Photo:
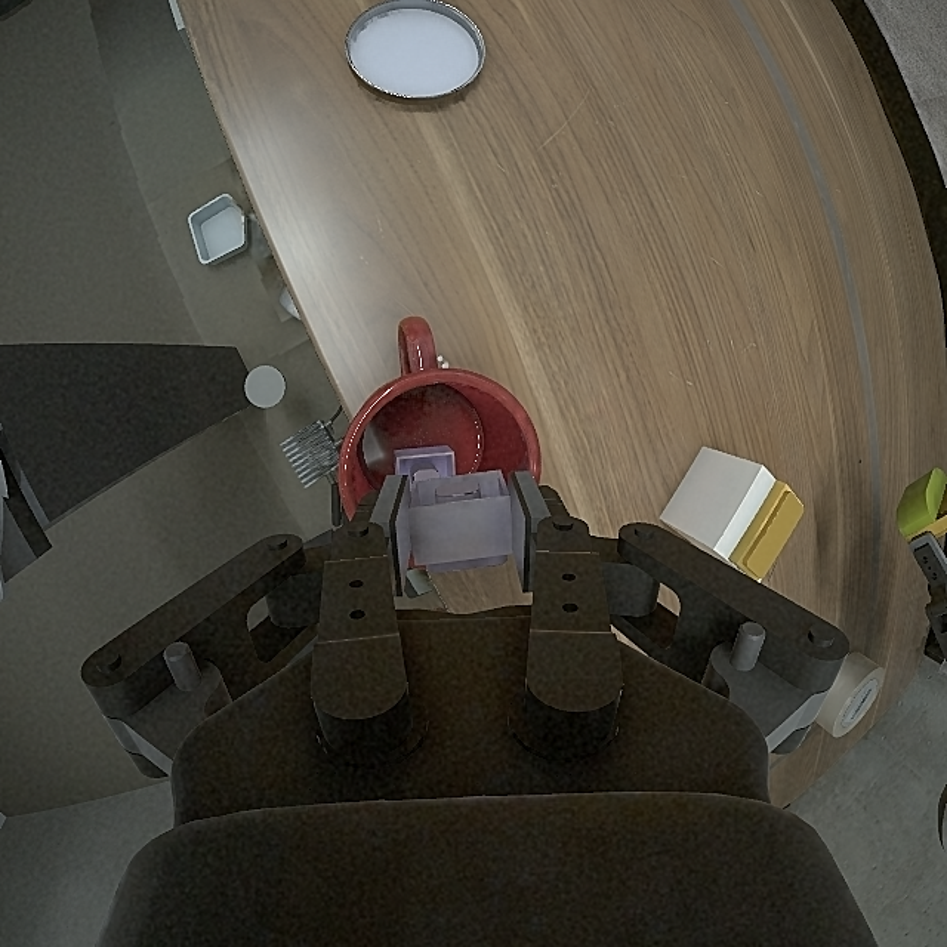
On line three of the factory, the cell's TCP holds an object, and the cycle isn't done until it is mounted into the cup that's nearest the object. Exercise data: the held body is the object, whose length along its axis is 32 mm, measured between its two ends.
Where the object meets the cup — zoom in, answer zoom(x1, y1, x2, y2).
zoom(340, 270, 650, 580)
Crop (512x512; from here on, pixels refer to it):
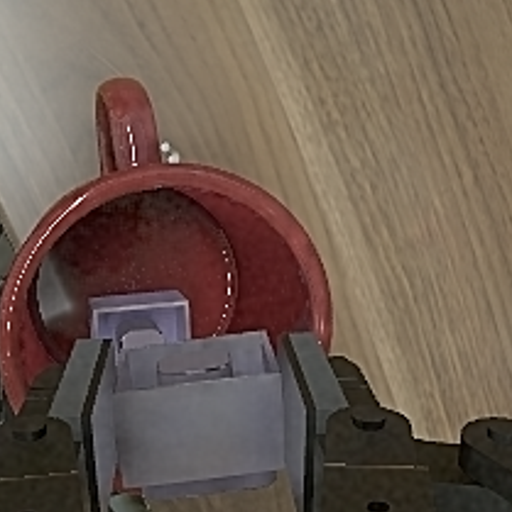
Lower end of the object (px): [198, 380]
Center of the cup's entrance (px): [172, 338]
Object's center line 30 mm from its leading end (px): [200, 429]
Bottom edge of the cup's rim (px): [174, 479]
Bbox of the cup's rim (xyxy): [16, 184, 317, 479]
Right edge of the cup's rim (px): [318, 329]
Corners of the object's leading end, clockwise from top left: [121, 348], [265, 329], [274, 411], [134, 429]
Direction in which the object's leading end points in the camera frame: [-0.04, -0.25, 0.97]
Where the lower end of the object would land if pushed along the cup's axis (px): [168, 339]
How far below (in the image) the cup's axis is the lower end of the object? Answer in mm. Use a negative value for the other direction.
0
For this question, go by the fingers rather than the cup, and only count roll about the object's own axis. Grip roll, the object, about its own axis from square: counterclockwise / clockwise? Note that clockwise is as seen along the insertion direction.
Counterclockwise
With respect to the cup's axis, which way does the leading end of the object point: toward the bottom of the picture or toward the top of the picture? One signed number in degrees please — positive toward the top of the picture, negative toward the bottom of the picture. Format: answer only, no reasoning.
0
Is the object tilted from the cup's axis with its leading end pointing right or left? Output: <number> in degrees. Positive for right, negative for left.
12
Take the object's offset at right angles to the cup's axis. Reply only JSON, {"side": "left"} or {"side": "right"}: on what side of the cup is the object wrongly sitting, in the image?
{"side": "left"}
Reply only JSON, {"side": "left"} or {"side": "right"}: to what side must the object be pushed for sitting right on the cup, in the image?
{"side": "right"}
